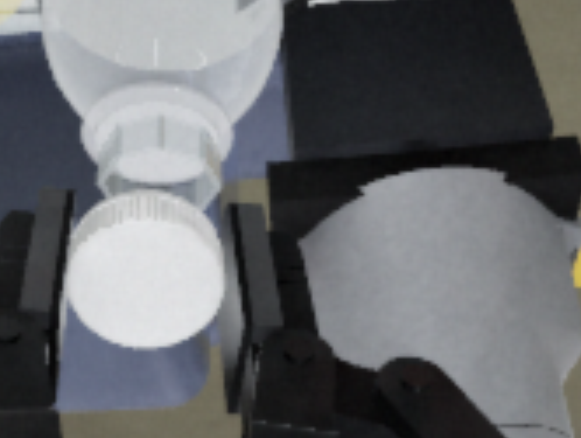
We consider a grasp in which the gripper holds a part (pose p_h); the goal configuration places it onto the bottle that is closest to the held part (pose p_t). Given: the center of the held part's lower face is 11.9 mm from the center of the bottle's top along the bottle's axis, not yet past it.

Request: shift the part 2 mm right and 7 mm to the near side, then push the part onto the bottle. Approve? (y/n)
No. Tilt the part's tail end 24 degrees to the far side, pivoting on its leading end. Then make that move, and slide it straight on.
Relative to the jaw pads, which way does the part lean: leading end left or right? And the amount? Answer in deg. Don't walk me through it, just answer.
0 degrees
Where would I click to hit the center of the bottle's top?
[159, 185]
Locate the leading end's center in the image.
[145, 254]
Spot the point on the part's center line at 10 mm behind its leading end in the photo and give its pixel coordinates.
[145, 282]
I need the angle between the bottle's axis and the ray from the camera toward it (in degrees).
52
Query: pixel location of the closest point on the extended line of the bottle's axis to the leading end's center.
[158, 234]
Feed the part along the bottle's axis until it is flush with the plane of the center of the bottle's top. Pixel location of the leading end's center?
[147, 206]
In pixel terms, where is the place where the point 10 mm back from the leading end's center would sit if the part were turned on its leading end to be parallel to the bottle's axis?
[144, 297]
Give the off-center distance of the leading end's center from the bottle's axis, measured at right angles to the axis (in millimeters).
7
